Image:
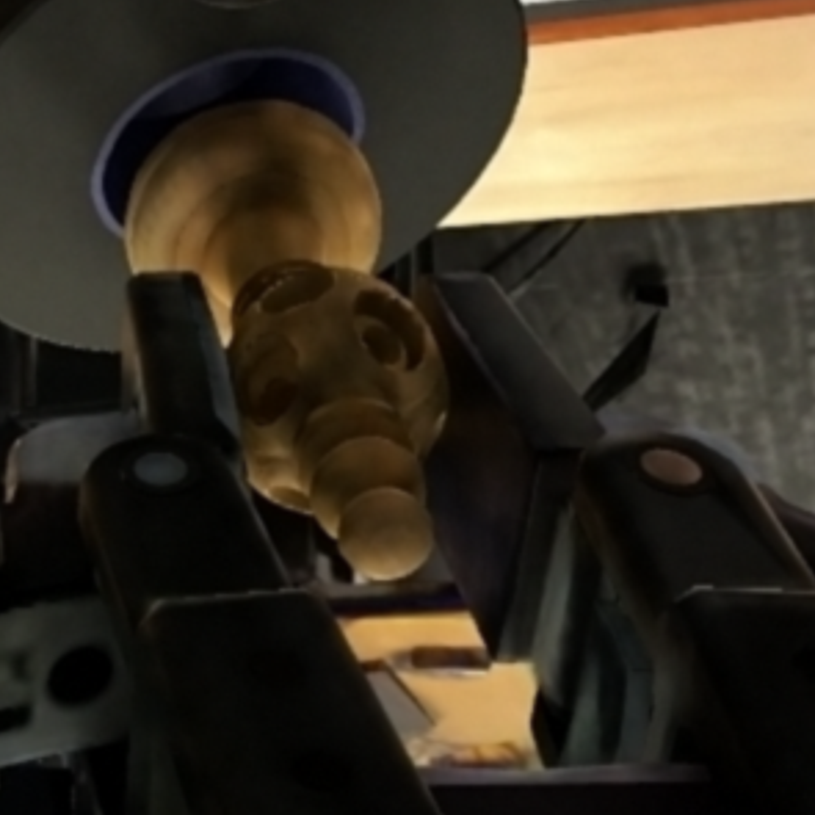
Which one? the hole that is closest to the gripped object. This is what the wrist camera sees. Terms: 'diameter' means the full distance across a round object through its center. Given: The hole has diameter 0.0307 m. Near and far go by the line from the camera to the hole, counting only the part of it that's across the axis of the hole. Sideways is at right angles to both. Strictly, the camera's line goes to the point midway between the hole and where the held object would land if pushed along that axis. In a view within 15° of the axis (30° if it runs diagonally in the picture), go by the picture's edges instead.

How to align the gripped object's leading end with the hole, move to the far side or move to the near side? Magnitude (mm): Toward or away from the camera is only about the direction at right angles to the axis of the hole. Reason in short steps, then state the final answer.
Leading end at (246, 215), hole at (227, 158)
Gap along the axis ≈ 8.9 mm
Pushed straight in, it lands at (224, 162)
Its miss has a component of 2.4 px to the far side
Scale that way ≈ 5.52 px/mm
Offset = 2.4 / 5.52 = 0.4 mm
Answer: 0.4 mm to the near side

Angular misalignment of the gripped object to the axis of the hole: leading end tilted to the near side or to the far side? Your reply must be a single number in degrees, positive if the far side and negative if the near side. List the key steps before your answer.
If it were straight, the gripped object would be seen about 51° from end-on
It's seen about 25° from end-on
Its back end leans 51 - 25 = 26° to the near side, so its leading end points to the far side
Answer: 26
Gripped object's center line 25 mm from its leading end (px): (286, 310)
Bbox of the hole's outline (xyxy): [102, 57, 353, 246]
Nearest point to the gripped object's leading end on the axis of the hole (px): (249, 211)
